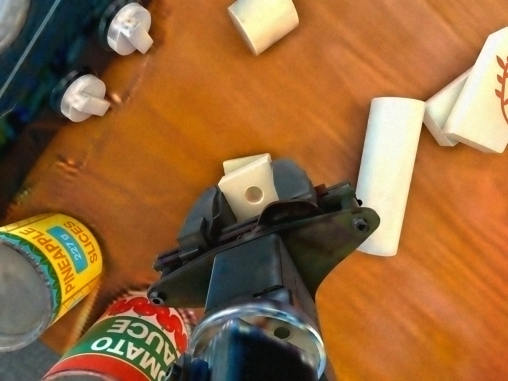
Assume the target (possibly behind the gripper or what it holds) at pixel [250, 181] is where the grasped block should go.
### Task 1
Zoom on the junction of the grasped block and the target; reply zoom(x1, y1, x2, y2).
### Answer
zoom(220, 130, 350, 260)
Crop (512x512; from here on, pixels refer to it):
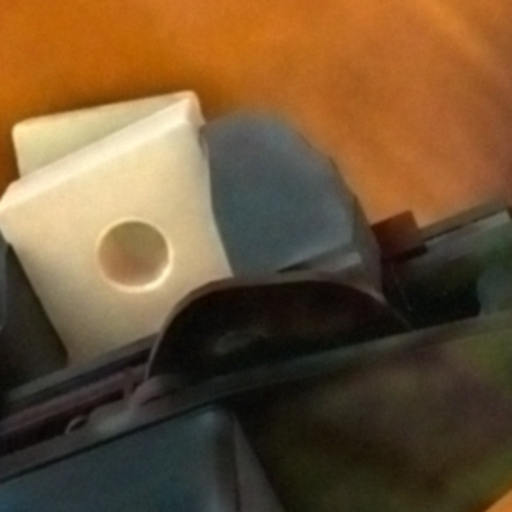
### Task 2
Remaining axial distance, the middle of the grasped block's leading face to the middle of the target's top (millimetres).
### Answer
Hard to tell when looking along the axis: roughly 0 to 21 mm. A side view would help.
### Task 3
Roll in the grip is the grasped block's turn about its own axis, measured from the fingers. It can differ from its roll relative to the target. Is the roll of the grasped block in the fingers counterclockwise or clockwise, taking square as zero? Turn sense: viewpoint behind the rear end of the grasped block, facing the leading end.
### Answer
Counterclockwise
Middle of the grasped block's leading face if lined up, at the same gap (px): [118, 209]
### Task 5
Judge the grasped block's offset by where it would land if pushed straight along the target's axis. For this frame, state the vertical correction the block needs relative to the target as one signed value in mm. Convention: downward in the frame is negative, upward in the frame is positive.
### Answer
+2.4 mm
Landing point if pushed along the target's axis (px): [144, 219]
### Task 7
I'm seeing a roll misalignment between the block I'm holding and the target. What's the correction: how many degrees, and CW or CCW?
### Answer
17° CW
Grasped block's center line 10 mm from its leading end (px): [137, 247]
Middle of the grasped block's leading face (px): [142, 225]
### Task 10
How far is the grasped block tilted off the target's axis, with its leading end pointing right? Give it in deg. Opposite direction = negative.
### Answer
3
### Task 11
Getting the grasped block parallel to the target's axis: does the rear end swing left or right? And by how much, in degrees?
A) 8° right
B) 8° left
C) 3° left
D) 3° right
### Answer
D
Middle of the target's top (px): [120, 204]
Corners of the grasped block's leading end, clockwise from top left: [6, 184], [192, 94], [278, 266], [96, 347]
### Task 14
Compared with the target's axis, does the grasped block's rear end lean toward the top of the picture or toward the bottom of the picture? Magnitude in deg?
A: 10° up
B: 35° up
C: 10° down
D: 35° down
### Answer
C
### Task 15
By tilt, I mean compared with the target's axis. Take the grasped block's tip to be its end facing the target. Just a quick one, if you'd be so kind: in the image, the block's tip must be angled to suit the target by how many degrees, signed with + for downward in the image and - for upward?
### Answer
+10°
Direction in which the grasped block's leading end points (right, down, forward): [0.08, -0.32, 0.94]
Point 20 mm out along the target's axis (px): [114, 221]
